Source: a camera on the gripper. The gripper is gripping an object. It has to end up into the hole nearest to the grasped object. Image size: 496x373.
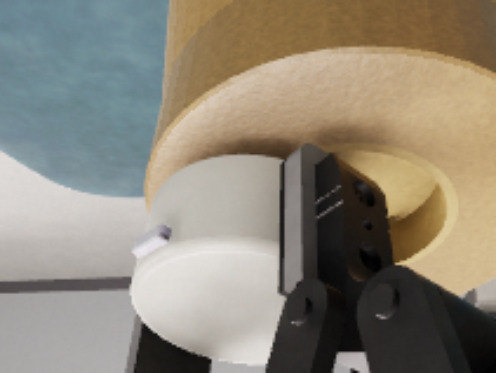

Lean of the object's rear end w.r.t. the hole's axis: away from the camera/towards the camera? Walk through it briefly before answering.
Leading end at (252, 228)
20 mm back along its center line: (245, 291)
If it were straight, that would be at (247, 293)
The difference has a component of 1.8 px towards the camera
At about 2.12 px/mm, that's 1.8 / 2.12 = 0.8 mm
Its rear end leans asin(0.8 / 20) = 2° that way, so its leading end points away from the camera
Final answer: towards

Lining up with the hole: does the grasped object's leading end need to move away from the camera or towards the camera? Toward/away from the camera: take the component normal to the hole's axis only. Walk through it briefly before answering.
Leading end at (252, 228), hole at (345, 220)
Gap along the axis ≈ 10.6 mm
Pushed straight in, it lands at (254, 198)
Its miss has a component of 21.1 px towards the camera
Scale that way ≈ 2.25 px/mm
Offset = 21.1 / 2.25 = 9.4 mm
Final answer: away

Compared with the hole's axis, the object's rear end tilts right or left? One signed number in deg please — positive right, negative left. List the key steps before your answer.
Leading end at (252, 228)
20 mm back along its center line: (245, 291)
If it were straight, that would be at (247, 293)
The difference has a component of 2.3 px left
At about 4.05 px/mm, that's 2.3 / 4.05 = 0.6 mm
Its rear end leans asin(0.6 / 20) = 2° that way, so its leading end points right
Final answer: -2

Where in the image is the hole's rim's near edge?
(353, 150)

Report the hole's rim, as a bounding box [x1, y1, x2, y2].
[248, 151, 447, 273]

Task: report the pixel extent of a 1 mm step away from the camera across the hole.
2.2

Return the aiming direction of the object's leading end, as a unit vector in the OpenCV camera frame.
[0.10, -0.79, 0.60]

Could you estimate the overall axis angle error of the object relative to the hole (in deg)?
3
